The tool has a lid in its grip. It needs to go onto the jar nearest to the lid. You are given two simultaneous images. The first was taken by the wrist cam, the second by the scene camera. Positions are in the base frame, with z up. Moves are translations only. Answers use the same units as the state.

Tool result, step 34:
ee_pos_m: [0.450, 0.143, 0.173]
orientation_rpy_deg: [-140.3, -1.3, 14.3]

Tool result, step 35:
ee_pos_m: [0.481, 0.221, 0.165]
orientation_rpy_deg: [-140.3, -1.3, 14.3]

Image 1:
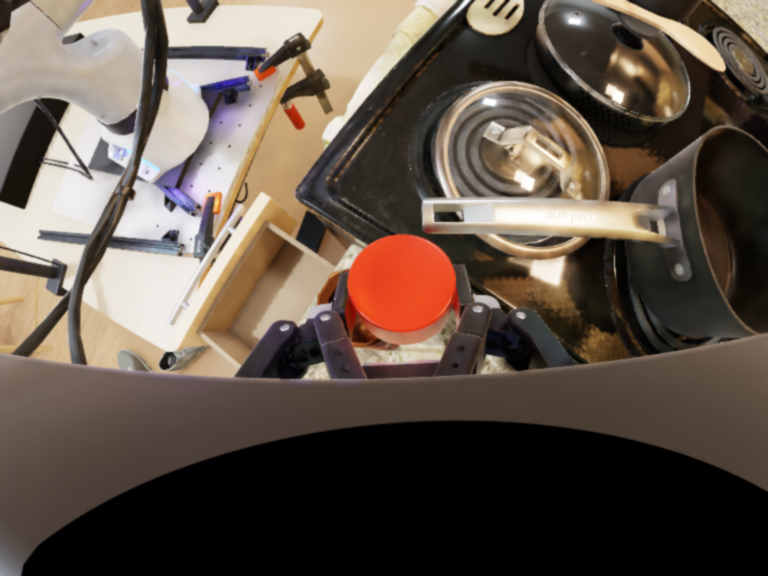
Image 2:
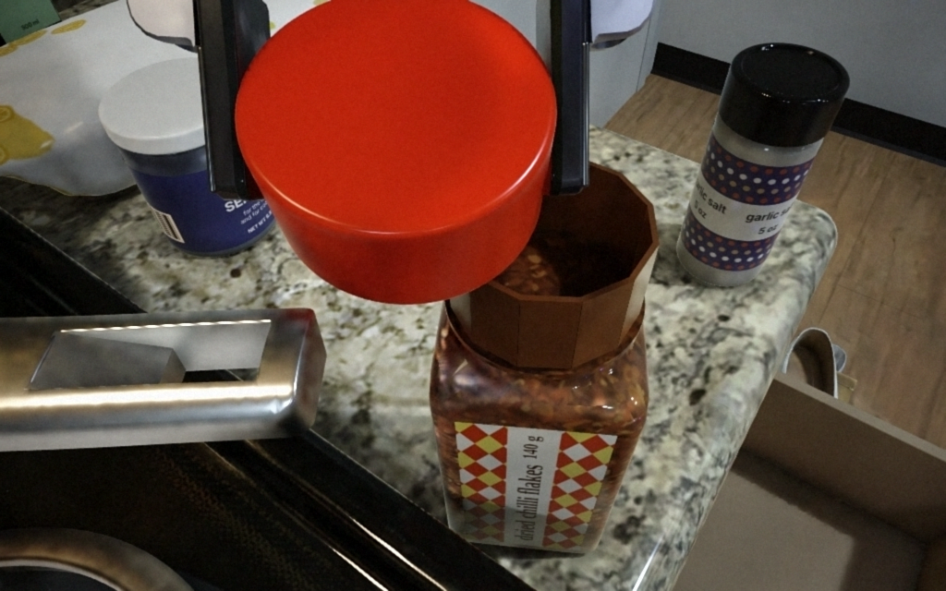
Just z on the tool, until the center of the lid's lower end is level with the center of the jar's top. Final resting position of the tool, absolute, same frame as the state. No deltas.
[0.481, 0.221, 0.152]
